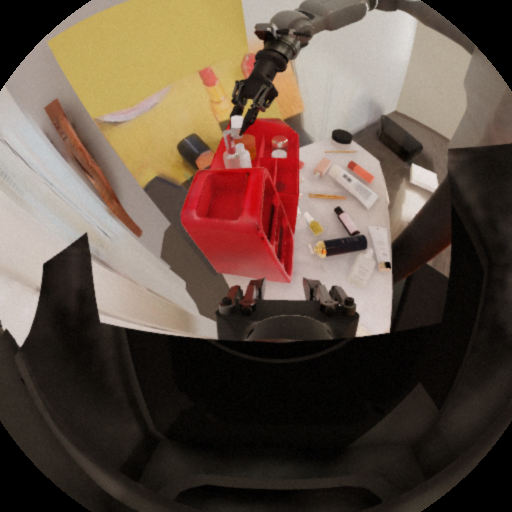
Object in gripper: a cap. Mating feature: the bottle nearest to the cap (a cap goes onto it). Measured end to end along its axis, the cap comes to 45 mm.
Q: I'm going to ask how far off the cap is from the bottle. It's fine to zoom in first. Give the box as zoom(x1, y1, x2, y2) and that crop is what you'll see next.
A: zoom(200, 90, 300, 190)
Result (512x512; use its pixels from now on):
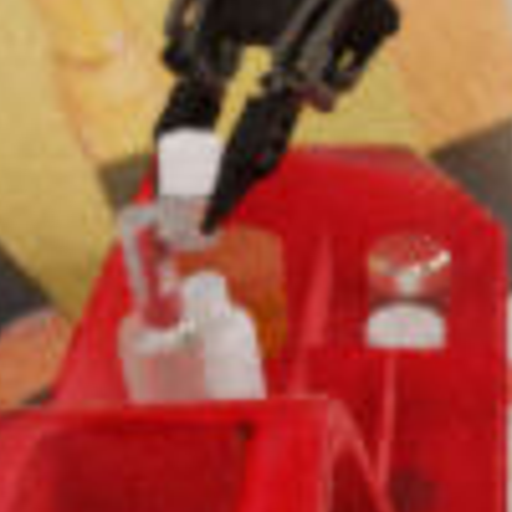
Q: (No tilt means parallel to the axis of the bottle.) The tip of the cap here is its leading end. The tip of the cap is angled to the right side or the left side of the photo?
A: It is angled to the left side.
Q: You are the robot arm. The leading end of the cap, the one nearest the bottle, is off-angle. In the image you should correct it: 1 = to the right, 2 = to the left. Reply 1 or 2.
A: 1
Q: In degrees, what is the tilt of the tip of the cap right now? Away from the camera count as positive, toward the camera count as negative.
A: -11°
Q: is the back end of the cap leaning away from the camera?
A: yes
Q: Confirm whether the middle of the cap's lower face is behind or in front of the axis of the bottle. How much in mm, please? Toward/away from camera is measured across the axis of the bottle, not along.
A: Unclear from this view: probably between 4.0 mm in front and 13.0 mm behind. I'd look again from closer, or from another side.
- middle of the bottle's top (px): [201, 286]
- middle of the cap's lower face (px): [187, 240]
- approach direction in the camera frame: [0.09, 0.42, 0.90]
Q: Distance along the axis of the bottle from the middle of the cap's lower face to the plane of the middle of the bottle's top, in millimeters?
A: Can't tell exactly at this size: probably 3 to 50 mm. A closer look would help.
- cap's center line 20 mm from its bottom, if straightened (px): [179, 200]
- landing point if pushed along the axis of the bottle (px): [196, 288]
